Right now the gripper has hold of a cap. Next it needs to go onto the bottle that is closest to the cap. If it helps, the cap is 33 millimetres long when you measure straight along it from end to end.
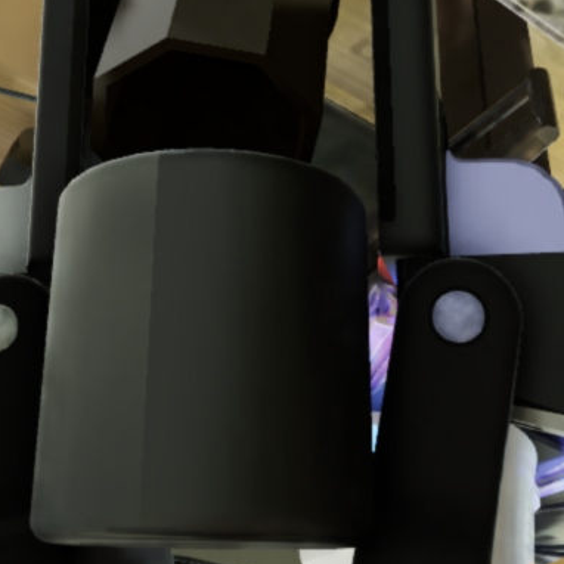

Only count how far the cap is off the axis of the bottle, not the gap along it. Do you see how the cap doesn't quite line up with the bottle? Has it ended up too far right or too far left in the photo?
It's ended up too far right.
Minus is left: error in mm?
2 mm
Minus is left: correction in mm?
-2 mm
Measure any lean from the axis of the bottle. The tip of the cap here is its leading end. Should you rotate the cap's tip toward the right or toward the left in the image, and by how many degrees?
Toward the right, 8°
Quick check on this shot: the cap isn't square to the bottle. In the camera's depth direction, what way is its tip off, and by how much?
Toward the camera, 24°
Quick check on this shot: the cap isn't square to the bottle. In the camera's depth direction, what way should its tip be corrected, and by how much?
Away from the camera, 24°
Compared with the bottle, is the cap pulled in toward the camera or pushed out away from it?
Pushed out
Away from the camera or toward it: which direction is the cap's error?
Away from the camera.
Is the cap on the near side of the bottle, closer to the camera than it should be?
No
